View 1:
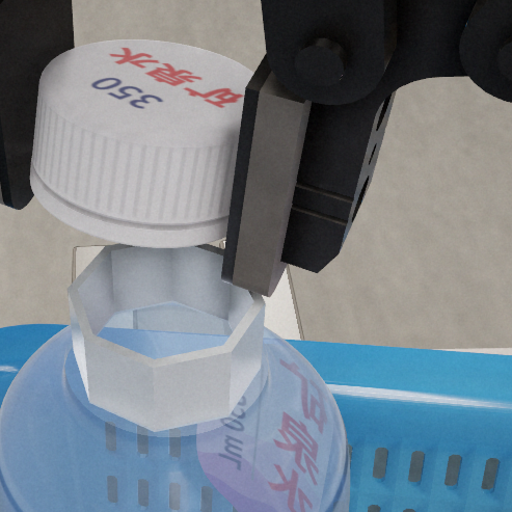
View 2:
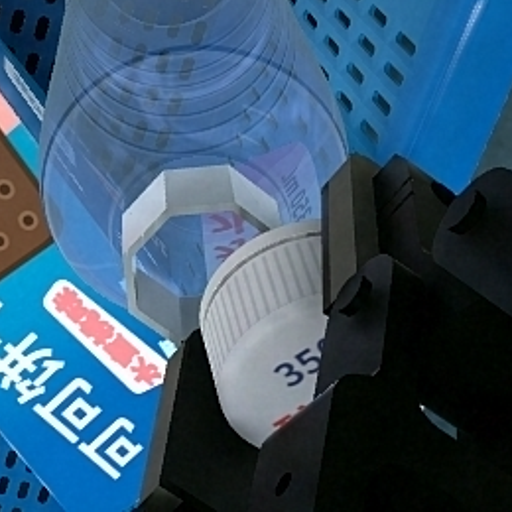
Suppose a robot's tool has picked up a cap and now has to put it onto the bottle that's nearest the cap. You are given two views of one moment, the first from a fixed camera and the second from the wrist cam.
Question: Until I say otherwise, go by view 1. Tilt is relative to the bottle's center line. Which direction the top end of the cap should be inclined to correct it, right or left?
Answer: It should be inclined to the left.

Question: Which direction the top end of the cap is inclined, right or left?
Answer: It is inclined to the right.

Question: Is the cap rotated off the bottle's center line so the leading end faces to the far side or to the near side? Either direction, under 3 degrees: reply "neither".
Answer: near side

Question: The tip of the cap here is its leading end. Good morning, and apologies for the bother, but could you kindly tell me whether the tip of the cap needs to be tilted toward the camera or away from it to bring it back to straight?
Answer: Away

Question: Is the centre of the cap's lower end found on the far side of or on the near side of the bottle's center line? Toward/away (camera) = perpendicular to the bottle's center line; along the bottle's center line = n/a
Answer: far side
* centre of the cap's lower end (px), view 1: [141, 187]
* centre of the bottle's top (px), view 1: [163, 295]
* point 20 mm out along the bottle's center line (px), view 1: [161, 182]
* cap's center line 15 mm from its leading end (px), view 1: [155, 93]
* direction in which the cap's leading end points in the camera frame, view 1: [-0.05, 0.83, 0.55]
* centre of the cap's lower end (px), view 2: [306, 303]
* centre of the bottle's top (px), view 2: [206, 276]
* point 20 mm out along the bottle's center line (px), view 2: [215, 349]
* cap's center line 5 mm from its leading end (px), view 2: [314, 326]
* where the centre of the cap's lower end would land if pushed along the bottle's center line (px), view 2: [299, 274]
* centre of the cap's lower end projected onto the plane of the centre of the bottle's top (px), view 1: [143, 230]

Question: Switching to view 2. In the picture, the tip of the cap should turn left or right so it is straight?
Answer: right
